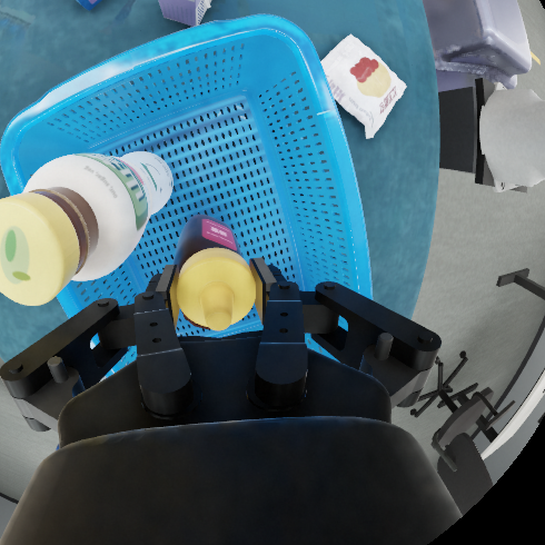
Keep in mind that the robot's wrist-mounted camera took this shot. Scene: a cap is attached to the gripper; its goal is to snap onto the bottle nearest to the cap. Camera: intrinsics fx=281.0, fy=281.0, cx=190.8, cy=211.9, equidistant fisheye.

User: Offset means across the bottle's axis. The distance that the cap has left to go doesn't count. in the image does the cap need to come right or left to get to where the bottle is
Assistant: left
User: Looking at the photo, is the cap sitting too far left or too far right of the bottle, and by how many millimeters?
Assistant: Too far right, 4 mm
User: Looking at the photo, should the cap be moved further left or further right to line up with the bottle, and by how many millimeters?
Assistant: Further left, 4 mm
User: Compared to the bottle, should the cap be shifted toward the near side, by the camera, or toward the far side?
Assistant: Toward the far side, 20 mm.
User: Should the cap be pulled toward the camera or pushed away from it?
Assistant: pushed
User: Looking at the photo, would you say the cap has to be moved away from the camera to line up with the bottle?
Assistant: Yes
